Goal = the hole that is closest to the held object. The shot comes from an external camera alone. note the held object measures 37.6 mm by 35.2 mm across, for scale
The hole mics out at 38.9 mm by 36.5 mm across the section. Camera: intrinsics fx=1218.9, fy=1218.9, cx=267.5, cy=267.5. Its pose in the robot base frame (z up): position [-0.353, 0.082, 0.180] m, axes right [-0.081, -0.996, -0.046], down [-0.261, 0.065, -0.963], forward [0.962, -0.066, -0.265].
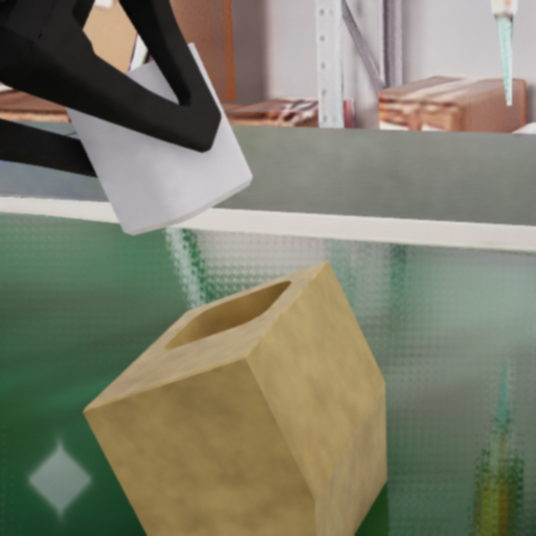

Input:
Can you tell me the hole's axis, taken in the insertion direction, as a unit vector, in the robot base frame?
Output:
[-0.09, -0.38, -0.92]
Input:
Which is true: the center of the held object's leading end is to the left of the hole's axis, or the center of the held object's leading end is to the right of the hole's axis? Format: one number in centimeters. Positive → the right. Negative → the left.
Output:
+0.4
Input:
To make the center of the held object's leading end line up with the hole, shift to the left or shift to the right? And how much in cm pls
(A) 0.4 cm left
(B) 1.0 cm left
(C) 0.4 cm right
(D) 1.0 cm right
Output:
A
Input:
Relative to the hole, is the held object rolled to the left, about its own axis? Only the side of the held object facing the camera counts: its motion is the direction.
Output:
yes
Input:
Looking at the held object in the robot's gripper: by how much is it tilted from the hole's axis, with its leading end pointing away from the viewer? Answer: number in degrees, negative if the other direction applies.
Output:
0
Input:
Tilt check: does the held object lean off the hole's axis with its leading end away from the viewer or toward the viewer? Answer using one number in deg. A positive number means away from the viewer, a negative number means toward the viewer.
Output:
0
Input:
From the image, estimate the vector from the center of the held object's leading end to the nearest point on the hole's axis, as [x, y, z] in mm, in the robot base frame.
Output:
[-3.6, 3.4, -1.0]
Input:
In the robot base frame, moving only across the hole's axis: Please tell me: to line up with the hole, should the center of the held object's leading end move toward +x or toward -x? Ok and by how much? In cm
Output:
-x, 0.4 cm
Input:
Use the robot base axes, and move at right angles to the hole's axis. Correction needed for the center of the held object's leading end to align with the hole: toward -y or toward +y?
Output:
+y
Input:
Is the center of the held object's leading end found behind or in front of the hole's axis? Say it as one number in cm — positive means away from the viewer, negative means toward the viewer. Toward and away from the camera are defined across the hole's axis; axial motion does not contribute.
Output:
+0.3
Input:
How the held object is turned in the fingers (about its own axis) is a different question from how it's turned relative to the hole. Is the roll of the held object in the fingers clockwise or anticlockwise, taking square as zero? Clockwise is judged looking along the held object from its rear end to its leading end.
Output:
clockwise
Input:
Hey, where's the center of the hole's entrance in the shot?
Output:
(228, 314)
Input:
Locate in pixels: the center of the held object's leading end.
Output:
(190, 209)
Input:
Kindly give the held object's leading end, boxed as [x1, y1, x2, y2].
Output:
[120, 179, 262, 239]
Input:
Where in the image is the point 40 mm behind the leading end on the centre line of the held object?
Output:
(137, 94)
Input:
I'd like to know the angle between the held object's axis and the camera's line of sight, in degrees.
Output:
83°
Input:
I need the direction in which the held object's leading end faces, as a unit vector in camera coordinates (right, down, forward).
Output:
[0.40, 0.90, 0.19]
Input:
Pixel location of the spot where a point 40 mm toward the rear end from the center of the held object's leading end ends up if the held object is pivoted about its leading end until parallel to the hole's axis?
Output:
(134, 95)
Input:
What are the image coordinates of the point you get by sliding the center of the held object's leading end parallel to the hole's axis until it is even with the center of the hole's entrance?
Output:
(237, 307)
